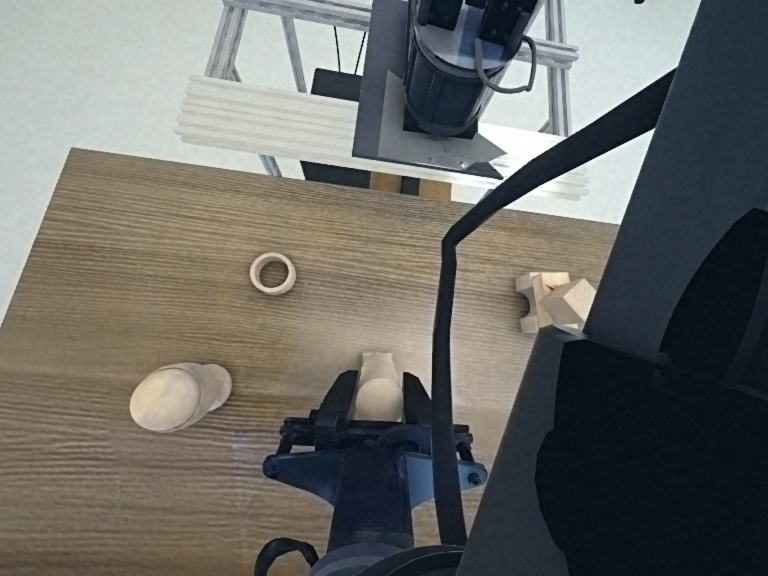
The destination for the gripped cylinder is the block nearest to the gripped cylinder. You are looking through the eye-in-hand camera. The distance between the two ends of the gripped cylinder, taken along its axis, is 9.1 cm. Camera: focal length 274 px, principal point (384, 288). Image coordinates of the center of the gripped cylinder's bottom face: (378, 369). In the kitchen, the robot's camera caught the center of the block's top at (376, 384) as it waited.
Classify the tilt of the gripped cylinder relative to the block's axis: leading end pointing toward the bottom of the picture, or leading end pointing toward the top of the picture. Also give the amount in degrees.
8.0° up

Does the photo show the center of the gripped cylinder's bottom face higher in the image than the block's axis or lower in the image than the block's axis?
Higher

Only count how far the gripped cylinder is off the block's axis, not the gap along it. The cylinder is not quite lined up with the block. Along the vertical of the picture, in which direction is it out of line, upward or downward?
Upward

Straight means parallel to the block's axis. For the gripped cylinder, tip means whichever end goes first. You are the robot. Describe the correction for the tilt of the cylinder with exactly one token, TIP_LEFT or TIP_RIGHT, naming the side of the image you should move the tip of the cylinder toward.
TIP_LEFT

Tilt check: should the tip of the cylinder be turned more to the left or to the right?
left

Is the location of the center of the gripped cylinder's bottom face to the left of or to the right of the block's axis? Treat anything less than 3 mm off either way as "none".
none

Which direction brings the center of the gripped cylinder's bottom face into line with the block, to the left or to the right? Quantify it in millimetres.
1.0 mm left

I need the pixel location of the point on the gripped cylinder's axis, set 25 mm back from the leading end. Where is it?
(378, 376)

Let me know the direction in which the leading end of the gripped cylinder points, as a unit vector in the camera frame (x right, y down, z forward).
[-0.03, 0.07, 1.00]

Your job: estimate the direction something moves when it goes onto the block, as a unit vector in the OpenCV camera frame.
[-0.10, 0.20, 0.97]

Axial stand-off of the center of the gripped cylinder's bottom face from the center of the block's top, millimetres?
Can't tell exactly when looking along the axis: about 3 to 32 mm. A look from the side would help.

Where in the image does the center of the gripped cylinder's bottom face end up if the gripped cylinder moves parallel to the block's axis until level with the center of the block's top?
(377, 368)

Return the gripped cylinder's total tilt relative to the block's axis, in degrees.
9.0
